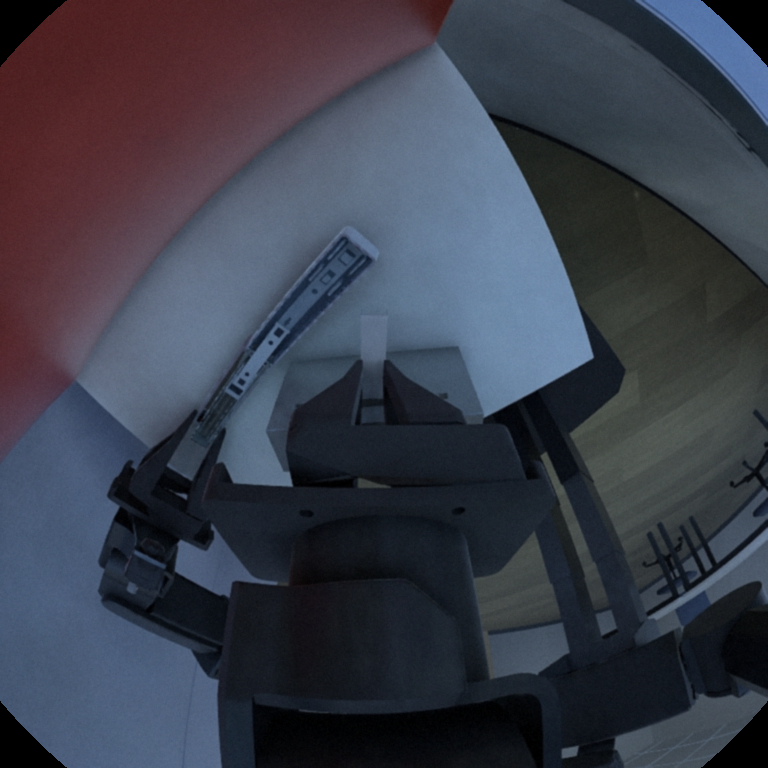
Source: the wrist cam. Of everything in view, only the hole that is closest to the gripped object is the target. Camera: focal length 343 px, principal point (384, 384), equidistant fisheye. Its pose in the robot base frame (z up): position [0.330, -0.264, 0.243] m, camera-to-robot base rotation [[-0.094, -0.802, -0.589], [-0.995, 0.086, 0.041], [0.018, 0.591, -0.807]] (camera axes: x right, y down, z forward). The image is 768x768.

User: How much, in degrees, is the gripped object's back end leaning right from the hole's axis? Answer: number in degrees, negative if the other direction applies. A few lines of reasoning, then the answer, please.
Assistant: Leading end at (372, 394)
50 mm back along its center line: (374, 314)
If it were straight, that would be at (361, 314)
The difference has a component of 13.1 px right
At about 2.05 px/mm, that's 13.1 / 2.05 = 6.4 mm
Its back end leans asin(6.4 / 50) = 7° that way, so its leading end points left
So: +7
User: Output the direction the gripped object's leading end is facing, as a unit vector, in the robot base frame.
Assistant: [-0.99, 0.13, 0.00]
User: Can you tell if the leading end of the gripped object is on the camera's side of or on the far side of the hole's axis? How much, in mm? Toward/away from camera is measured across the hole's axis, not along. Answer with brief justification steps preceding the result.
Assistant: Leading end at (372, 394), hole at (373, 402)
Gap along the axis ≈ 3.9 mm
Pushed straight in, it lands at (373, 400)
Its miss has a component of 2.0 px away from the camera
Scale that way ≈ 1.09 px/mm
Offset = 2.0 / 1.09 = 1.8 mm
So: far side, 1.8 mm
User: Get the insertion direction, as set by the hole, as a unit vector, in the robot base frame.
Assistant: [-1.00, 0.00, 0.00]
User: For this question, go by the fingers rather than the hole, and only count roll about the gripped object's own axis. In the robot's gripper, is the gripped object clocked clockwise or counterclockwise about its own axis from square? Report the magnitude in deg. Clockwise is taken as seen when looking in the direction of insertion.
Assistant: clockwise, 1°
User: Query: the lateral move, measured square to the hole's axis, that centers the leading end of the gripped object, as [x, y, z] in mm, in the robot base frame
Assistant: [0.0, -0.2, 1.8]
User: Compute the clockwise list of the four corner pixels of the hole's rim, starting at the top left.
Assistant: (361, 399), (385, 397), (385, 405), (361, 407)
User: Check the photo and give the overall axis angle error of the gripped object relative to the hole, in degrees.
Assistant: 7°
